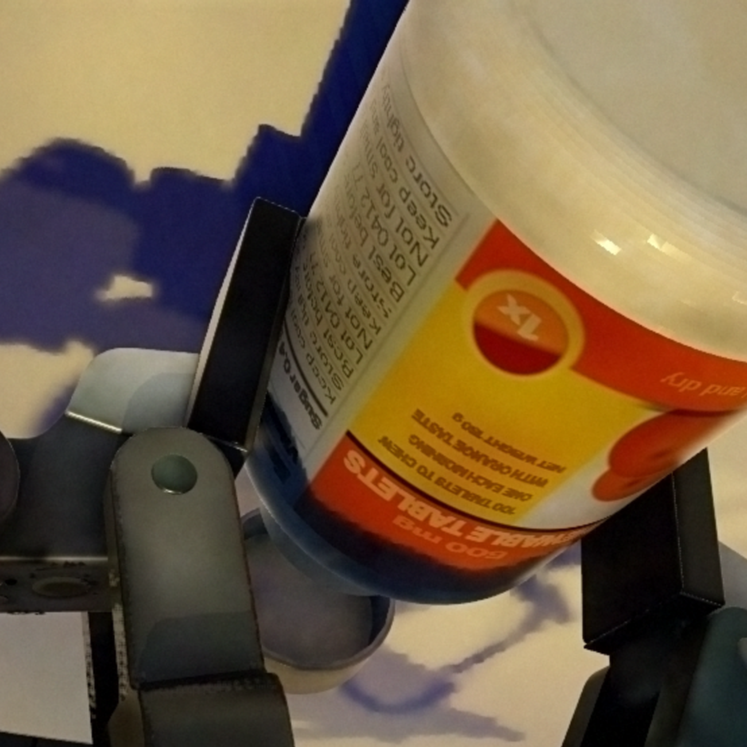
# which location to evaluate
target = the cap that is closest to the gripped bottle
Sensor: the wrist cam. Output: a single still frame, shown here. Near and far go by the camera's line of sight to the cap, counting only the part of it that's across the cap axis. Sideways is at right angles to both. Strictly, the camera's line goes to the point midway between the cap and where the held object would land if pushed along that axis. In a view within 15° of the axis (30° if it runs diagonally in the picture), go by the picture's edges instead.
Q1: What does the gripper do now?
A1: Swing the gripped bottle's rear end 5° left and 6° farther from the camera, pivoting on its leading end. Move the gripped bottle 1 mm right and 4 mm farther from the camera. Then slide it straight in.
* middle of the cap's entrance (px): (308, 580)
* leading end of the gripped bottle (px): (352, 502)
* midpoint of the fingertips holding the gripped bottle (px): (462, 318)
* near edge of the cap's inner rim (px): (265, 648)
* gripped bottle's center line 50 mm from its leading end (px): (492, 332)
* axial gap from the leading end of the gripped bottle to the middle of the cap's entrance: 34 mm
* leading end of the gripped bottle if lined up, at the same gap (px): (365, 487)
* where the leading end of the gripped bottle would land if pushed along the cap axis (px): (296, 594)
